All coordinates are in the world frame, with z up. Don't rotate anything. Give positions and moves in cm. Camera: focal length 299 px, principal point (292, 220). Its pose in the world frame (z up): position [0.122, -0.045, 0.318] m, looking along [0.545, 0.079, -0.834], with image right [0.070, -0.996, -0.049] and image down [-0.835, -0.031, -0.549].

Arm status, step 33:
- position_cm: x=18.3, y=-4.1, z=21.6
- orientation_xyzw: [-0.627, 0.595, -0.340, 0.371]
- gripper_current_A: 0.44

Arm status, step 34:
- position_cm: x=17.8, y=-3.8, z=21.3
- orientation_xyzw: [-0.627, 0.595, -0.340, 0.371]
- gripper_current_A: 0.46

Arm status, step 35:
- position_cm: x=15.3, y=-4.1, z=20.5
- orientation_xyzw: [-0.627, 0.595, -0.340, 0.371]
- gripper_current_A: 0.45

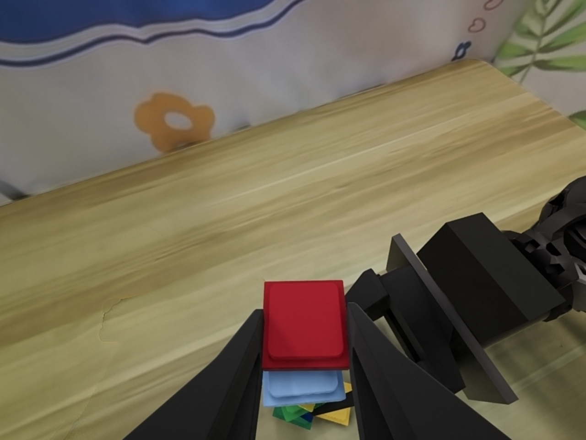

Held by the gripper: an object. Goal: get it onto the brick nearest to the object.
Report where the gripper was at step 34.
x=17.8, y=-3.8, z=21.3
